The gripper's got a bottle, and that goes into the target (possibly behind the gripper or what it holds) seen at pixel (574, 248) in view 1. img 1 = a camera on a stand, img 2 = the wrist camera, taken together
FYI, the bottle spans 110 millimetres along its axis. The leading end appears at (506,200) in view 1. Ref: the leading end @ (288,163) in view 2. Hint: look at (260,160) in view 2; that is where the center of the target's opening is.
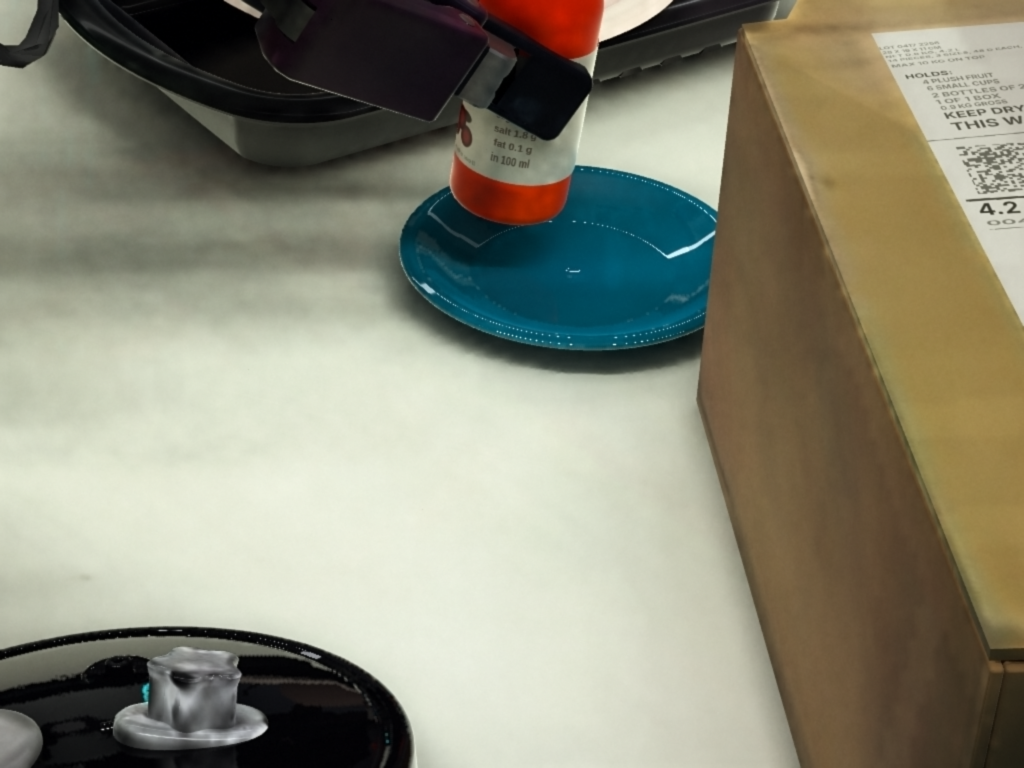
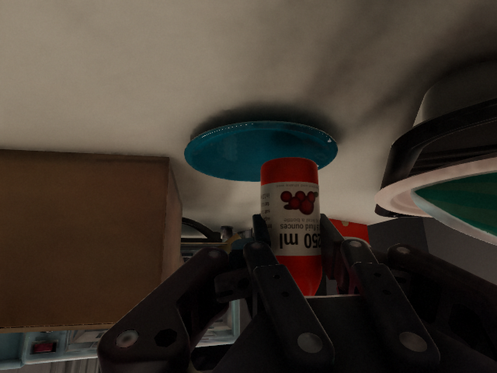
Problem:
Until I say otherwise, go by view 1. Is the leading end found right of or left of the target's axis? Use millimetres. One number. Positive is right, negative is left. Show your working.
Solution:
Leading end at (506,200), target at (574,248)
Gap along the axis ≈ 8.0 mm
Pushed straight in, it lands at (505,224)
Its miss has a component of 70.6 px left
Scale that way ≈ 3.54 px/mm
Offset = 70.6 / 3.54 = 19.9 mm
=> -19.9
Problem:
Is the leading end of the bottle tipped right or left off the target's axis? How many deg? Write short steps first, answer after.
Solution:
Leading end at (506,200)
50 mm back along its center line: (535,40)
If it were straight, that would be at (516,40)
The difference has a component of 19.0 px right
At about 3.68 px/mm, that's 19.0 / 3.68 = 5.2 mm
Its back end leans asin(5.2 / 50) = 6° that way, so its leading end points left
=> left, 6 degrees
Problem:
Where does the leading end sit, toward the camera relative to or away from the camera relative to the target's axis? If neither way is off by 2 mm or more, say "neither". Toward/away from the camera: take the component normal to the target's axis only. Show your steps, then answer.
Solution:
View 1: leading end at (506,200), target at (574,248)
View 2: leading end at (288,163), target at (260,160)
Let g be the gap along the axis, d the offset away from view 1's camera, and s the offset to the right in view 1
s ≈ -20.0 mm
In view 1 it looks 12.1 mm out along the axis: 0.86 g + 0.51 d + 0.01 s = 12.1
In view 2 it looks 16.8 mm across the axis (right is positive): 0.94 d - 0.35 s = 16.8
Solving: g = 8.1 mm, d = 10.4 mm
=> away
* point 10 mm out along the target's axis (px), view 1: (576,217)
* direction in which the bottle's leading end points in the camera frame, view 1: [-0.16, 0.83, 0.54]
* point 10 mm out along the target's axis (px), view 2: (260,175)
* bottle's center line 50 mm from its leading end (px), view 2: (290,248)
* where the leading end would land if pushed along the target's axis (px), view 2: (287,150)
